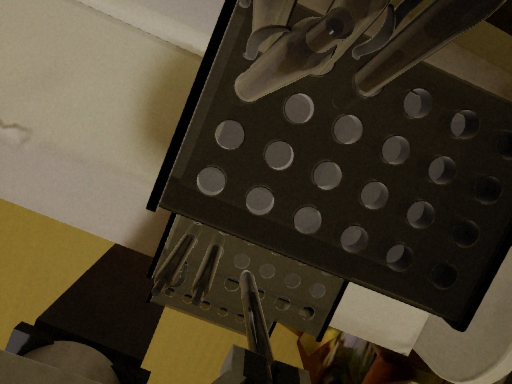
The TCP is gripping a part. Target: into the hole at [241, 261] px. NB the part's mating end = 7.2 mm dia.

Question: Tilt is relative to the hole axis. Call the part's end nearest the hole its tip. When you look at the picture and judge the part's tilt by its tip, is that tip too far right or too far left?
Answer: The tip is too far left.

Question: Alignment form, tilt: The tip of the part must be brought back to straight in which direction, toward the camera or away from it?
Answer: The tip must be brought back 3° toward the camera.

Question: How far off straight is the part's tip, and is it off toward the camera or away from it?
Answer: 3°, away from the camera

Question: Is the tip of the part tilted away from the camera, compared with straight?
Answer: Yes

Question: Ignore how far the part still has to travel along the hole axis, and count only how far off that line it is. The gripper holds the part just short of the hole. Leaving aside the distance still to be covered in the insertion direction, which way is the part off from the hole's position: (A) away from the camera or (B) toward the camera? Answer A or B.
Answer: A

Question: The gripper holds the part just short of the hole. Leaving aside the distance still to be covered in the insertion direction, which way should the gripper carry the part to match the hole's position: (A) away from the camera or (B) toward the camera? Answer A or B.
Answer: B

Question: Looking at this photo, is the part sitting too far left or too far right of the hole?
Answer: It's sitting too far right.
